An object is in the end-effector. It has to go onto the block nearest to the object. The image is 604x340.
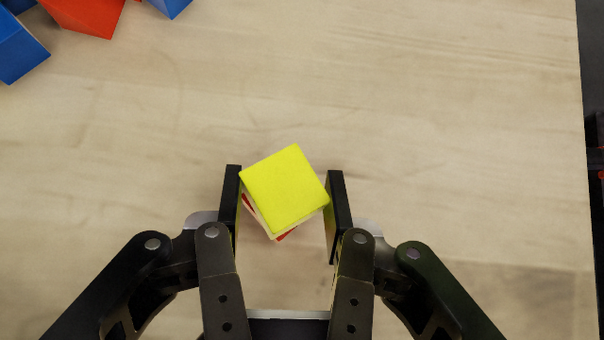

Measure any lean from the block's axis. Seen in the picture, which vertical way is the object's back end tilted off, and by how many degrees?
Up, 2.4°
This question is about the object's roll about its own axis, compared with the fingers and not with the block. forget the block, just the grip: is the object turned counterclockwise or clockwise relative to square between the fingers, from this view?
counterclockwise
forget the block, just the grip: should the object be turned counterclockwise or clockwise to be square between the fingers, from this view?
clockwise
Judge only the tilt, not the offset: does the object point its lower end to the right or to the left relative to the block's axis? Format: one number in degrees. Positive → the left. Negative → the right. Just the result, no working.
0.3
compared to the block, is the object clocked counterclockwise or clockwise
clockwise
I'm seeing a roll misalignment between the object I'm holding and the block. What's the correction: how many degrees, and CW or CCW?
10.4° CCW
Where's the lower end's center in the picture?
(281, 199)
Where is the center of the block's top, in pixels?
(282, 199)
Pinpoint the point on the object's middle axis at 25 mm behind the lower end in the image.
(284, 188)
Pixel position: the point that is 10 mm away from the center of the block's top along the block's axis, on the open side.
(283, 196)
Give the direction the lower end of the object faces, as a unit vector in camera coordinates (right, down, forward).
[-0.10, 0.26, 0.96]
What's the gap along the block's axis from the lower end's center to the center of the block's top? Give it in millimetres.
Unclear when looking along the axis: probably 0 to 5 mm. A look from the side would settle it.
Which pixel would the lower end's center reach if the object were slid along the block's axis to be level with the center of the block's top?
(281, 199)
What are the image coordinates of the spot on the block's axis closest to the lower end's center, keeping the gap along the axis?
(282, 198)
